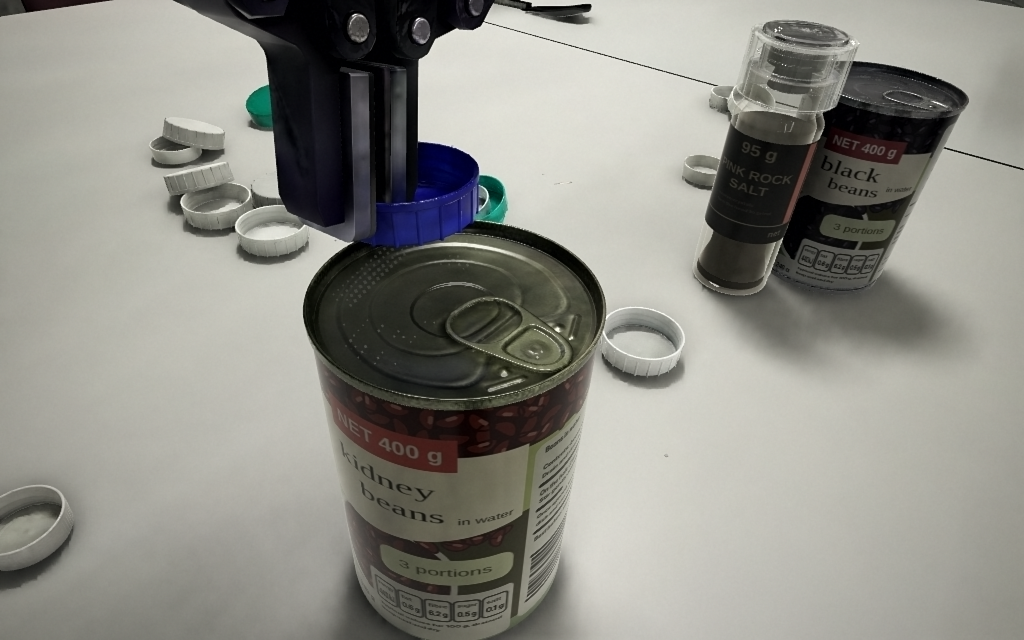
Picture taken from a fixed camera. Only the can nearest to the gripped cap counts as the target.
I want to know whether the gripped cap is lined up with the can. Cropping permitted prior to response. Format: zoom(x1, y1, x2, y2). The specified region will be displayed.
zoom(140, 0, 770, 630)
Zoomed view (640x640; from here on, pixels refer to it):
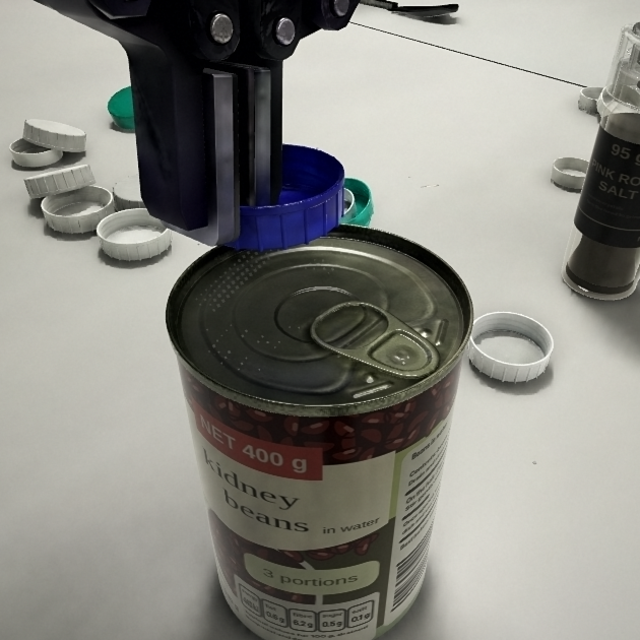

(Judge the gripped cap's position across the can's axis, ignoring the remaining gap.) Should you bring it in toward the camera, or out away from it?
In toward the camera

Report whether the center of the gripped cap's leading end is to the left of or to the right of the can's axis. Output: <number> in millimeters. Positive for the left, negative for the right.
13

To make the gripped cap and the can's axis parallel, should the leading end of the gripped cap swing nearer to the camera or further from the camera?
Further

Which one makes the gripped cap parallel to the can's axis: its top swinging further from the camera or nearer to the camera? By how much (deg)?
Nearer, 3 deg

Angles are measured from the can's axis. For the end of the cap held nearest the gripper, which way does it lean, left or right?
left

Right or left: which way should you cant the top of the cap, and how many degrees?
Right, 2 degrees

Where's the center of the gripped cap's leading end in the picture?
(269, 215)

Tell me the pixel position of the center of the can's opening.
(322, 298)

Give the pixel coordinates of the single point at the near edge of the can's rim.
(331, 404)

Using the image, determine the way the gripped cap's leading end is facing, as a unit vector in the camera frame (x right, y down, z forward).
[-0.01, 0.81, 0.59]

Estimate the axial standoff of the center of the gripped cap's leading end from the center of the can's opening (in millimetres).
11 mm

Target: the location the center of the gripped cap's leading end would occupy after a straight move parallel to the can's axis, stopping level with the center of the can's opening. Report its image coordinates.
(271, 251)
